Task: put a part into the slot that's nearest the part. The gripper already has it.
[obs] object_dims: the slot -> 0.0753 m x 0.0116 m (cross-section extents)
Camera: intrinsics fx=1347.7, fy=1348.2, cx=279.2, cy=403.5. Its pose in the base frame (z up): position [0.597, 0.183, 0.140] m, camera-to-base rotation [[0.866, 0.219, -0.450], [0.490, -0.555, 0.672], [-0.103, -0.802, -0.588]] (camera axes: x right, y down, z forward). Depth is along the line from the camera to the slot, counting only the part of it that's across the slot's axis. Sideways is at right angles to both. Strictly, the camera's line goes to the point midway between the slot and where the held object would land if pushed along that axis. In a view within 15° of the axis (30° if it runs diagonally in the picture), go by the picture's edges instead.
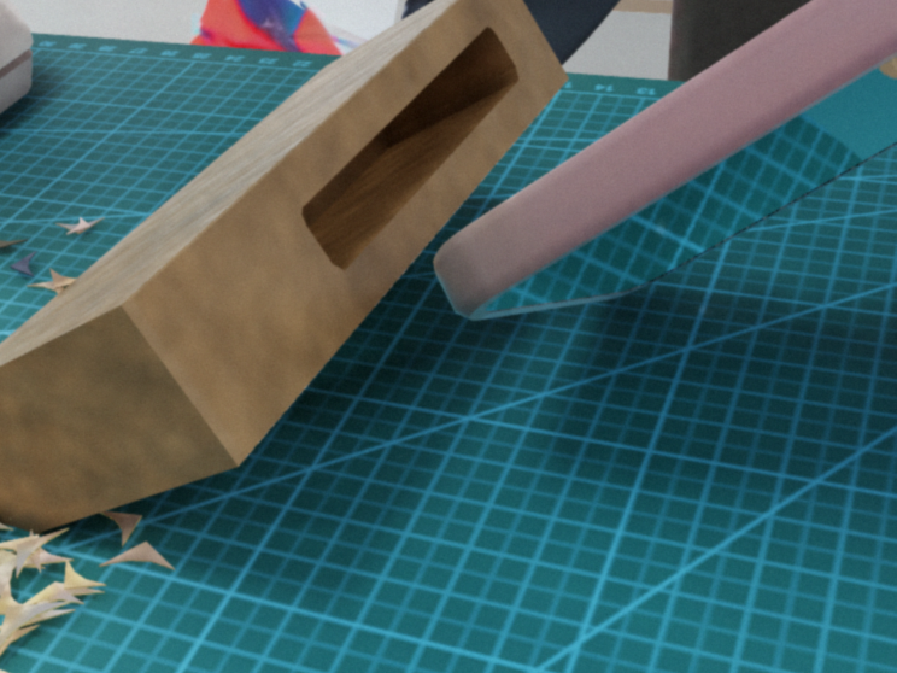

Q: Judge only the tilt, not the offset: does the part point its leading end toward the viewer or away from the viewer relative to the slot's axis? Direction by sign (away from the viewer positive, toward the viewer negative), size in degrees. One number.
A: -9

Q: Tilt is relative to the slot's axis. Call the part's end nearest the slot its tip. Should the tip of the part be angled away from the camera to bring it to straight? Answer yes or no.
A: yes

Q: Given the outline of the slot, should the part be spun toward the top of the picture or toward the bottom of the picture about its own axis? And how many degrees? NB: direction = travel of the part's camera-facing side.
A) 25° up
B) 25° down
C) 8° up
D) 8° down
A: B

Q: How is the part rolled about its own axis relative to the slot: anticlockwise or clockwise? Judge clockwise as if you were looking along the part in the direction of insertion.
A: clockwise

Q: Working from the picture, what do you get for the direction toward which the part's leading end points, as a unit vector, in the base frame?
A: [-0.77, -0.20, -0.61]

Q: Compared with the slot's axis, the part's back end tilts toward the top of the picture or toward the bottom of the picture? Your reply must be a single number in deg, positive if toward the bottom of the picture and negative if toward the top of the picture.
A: -9

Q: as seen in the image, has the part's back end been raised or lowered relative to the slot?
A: it's been raised.

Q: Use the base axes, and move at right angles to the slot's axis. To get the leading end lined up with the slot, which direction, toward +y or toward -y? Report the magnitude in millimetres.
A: 7.8 mm +y

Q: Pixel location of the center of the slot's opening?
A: (423, 136)

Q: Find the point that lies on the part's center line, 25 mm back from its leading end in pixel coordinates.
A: (657, 207)

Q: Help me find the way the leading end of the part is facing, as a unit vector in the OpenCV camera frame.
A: [-0.70, 0.43, 0.57]

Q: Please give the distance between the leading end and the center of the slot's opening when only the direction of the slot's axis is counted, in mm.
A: 7.5

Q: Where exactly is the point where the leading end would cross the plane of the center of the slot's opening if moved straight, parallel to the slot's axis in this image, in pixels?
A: (493, 298)

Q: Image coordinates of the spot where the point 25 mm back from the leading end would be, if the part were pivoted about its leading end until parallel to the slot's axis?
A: (658, 234)
